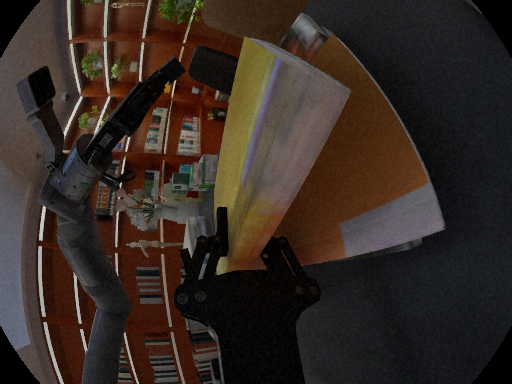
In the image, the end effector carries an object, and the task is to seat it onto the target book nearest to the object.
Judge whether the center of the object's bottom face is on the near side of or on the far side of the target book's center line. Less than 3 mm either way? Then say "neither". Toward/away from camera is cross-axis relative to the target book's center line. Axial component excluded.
Far side
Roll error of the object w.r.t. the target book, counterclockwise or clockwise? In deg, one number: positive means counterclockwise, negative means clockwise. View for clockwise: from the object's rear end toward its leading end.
19
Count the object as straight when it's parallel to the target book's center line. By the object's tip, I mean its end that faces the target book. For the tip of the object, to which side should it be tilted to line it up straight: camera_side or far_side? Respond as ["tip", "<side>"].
["tip", "far_side"]
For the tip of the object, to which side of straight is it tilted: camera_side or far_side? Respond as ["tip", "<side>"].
["tip", "camera_side"]
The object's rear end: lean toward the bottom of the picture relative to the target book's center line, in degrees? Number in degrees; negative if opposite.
0
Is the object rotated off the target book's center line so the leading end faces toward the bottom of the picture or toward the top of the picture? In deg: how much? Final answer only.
0°
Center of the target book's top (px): (283, 178)
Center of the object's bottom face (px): (249, 173)
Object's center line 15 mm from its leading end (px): (232, 172)
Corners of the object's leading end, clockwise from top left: (266, 41), (353, 91), (236, 291), (227, 191)
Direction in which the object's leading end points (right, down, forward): [0.96, 0.06, 0.28]
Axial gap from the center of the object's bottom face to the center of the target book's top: 27 mm
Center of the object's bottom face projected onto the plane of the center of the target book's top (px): (275, 175)
